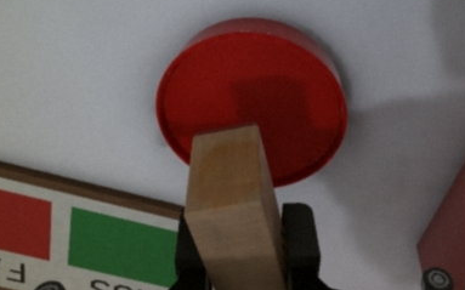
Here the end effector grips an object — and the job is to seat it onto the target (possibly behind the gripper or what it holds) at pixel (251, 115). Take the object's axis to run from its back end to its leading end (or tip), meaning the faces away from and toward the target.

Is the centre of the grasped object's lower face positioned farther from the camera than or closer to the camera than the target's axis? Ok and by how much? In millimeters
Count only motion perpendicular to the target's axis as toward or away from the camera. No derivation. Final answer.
4 mm farther

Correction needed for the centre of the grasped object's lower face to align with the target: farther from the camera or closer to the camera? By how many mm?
4 mm closer

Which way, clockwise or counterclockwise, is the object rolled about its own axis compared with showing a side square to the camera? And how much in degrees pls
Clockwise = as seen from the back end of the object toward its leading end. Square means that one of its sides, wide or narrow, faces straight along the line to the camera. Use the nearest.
12° counterclockwise

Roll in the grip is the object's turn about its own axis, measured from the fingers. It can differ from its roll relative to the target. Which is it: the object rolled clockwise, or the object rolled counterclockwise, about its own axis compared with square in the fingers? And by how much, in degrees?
13° counterclockwise

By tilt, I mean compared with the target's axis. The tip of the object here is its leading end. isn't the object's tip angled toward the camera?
no

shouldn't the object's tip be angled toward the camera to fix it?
yes

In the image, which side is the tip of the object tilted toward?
Left

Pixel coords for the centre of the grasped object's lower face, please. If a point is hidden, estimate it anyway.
[243, 186]

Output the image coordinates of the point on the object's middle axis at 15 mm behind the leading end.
[244, 227]

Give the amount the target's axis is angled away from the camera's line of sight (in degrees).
37

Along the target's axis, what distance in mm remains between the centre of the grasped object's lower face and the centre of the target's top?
28 mm

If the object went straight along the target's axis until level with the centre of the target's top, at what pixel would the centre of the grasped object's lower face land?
[253, 126]
